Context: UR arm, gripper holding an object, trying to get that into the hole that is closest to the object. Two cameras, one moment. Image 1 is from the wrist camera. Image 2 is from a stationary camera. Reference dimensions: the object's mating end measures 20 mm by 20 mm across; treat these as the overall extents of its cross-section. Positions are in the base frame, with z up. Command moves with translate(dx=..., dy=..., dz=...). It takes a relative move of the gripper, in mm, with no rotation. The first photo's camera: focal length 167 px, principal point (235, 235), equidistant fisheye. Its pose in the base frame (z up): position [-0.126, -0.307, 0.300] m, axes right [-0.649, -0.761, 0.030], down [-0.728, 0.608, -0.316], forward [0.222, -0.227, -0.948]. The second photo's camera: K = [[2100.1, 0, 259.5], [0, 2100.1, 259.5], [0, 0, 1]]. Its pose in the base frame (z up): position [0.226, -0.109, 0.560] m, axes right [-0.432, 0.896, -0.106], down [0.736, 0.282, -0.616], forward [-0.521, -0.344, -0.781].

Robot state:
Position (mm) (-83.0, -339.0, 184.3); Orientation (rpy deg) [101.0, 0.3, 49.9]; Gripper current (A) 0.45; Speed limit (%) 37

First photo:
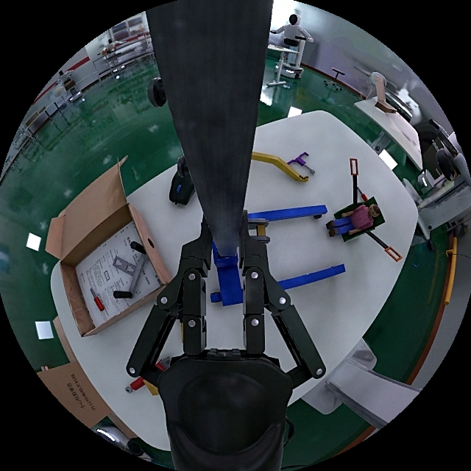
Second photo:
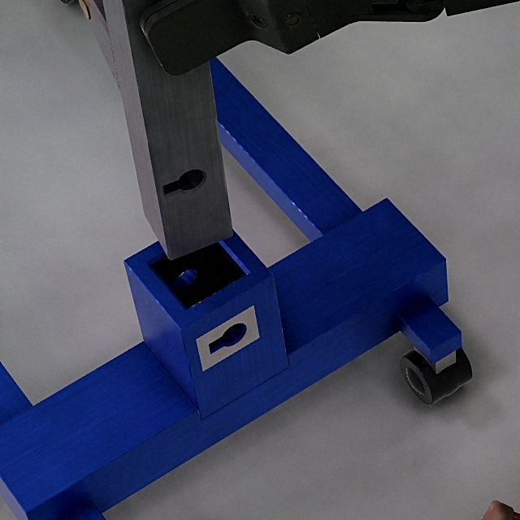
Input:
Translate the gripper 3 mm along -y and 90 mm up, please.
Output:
translate(dx=0.0, dy=-3.0, dz=90.0)
